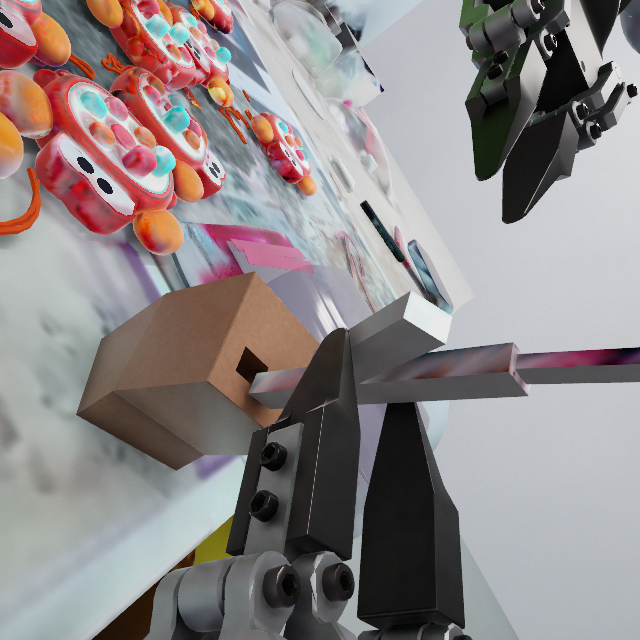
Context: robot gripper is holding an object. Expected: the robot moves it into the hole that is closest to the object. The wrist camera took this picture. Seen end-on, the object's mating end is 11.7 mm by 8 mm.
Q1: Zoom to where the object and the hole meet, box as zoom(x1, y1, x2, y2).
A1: zoom(190, 340, 330, 480)
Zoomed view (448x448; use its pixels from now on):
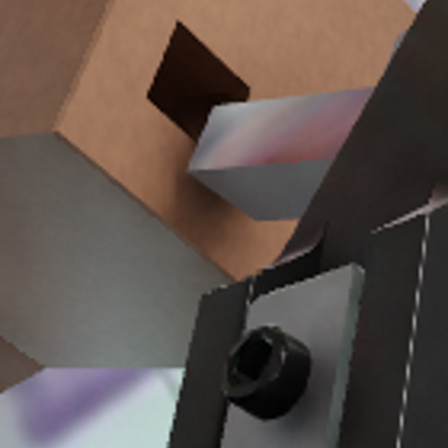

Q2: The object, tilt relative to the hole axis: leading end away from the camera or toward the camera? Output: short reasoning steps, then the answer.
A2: Leading end at [234, 164]
10 mm back along its center line: [297, 159]
If it were straight, that would be at [306, 158]
The difference has a component of 7.9 px toward the camera
At about 6.02 px/mm, that's 7.9 / 6.02 = 1.3 mm
Its tail end leans asin(1.3 / 10) = 7° that way, so its leading end points away from the camera
Answer: Away

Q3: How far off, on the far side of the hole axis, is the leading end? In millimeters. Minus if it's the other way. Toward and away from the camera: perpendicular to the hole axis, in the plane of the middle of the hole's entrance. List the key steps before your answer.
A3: Leading end at [234, 164], hole at [200, 93]
Gap along the axis ≈ 2.8 mm
Pushed straight in, it lands at [215, 165]
Its miss has a component of 8.4 px away from the camera
Scale that way ≈ 6.17 px/mm
Offset = 8.4 / 6.17 = 1.4 mm
Answer: 1.4

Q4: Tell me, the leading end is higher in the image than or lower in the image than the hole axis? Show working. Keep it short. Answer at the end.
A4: Leading end at [234, 164], hole at [200, 93]
Gap along the axis ≈ 2.8 mm
Pushed straight in, it lands at [215, 165]
Its miss has a component of 73.1 px down in the image
Scale that way ≈ 9.2 px/mm
Offset = 73.1 / 9.2 = 7.9 mm
Answer: Lower

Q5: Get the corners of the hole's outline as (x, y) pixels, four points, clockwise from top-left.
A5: [178, 19], [251, 89], [222, 166], [145, 98]

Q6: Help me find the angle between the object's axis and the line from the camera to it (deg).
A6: 41°

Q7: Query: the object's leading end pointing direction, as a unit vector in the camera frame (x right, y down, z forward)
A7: [-0.73, 0.13, 0.67]

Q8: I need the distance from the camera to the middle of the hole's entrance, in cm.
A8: 19.3 cm

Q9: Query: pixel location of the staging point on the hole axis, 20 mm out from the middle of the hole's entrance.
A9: [345, 77]

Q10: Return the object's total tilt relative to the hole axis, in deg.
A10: 8°
